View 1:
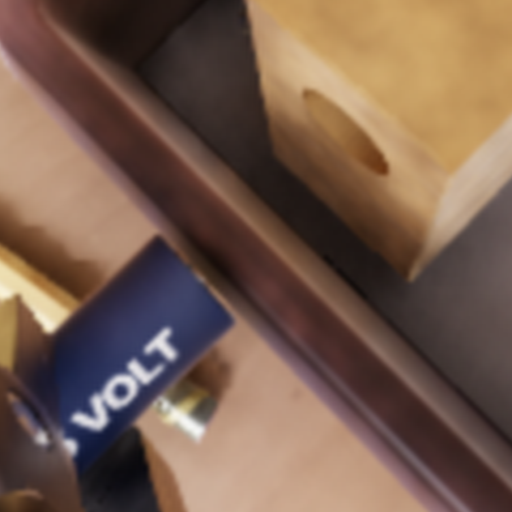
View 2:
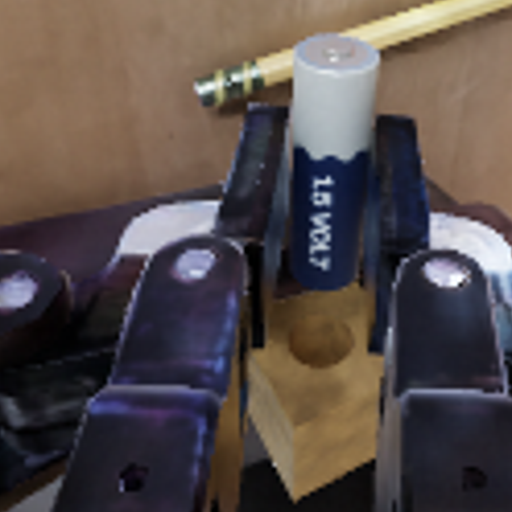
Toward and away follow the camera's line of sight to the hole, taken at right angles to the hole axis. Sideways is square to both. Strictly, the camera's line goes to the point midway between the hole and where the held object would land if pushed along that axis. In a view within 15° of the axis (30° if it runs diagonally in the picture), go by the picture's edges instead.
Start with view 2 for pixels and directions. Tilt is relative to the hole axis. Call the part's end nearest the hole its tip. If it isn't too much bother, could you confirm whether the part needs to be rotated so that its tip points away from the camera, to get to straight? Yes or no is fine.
Yes
